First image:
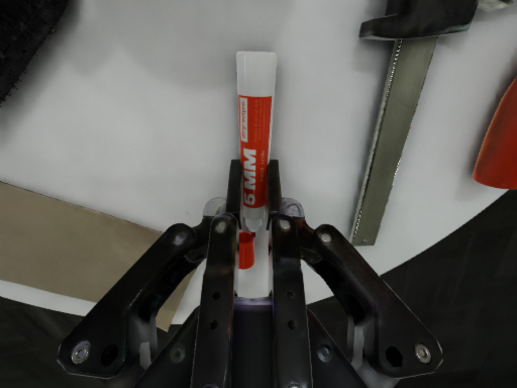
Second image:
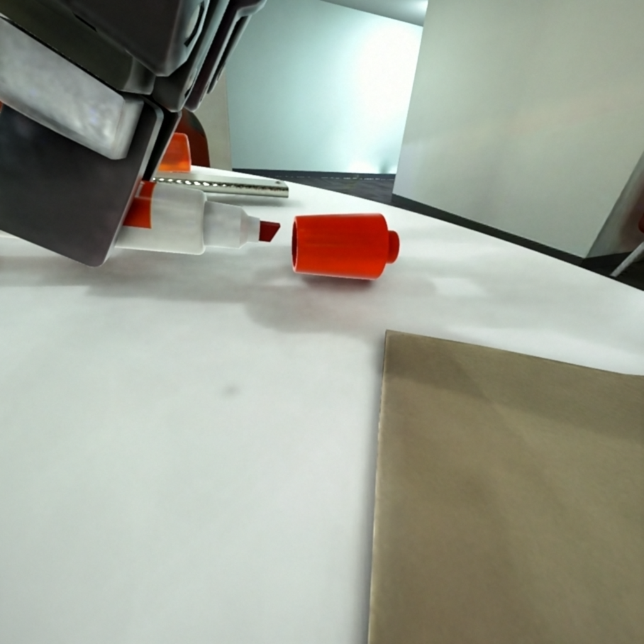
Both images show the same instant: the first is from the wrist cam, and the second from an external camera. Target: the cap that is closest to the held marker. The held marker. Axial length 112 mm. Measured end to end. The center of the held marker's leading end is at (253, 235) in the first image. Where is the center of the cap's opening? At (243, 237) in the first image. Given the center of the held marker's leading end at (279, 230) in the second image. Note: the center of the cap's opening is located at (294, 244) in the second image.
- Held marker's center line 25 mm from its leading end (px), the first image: (253, 208)
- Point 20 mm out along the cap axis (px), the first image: (244, 215)
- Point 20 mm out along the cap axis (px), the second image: (216, 242)
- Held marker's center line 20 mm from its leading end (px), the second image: (204, 220)
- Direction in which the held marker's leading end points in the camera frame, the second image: [0.96, 0.05, 0.27]
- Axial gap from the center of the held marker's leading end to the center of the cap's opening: 3.5 mm
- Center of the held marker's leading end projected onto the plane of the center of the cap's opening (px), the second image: (292, 230)
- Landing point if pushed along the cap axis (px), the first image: (253, 239)
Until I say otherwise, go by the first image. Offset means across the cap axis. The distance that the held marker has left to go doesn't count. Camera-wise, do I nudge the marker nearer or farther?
farther
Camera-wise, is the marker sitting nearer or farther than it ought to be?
nearer
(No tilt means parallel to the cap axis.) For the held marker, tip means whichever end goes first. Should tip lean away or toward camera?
toward
